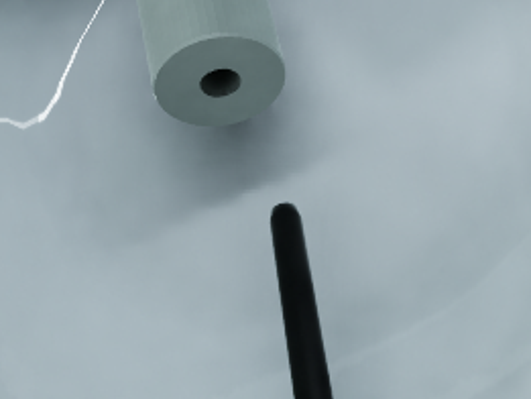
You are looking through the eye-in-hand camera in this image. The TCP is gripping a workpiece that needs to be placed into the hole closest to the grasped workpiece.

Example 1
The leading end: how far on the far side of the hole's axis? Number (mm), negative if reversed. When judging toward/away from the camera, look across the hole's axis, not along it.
0.0
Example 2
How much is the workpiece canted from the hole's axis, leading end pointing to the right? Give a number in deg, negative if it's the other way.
3
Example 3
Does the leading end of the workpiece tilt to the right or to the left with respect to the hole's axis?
Right
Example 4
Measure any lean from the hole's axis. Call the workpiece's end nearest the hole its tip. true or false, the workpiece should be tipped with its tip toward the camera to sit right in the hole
false
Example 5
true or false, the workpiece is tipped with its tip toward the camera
true
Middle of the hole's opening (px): (220, 83)
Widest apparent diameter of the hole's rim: 42 px
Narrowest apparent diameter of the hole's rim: 28 px
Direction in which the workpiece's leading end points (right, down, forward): [-0.19, -0.85, 0.50]
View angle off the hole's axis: 48°
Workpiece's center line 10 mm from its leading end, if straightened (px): (299, 275)
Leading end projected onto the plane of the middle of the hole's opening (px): (253, 76)
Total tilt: 5°
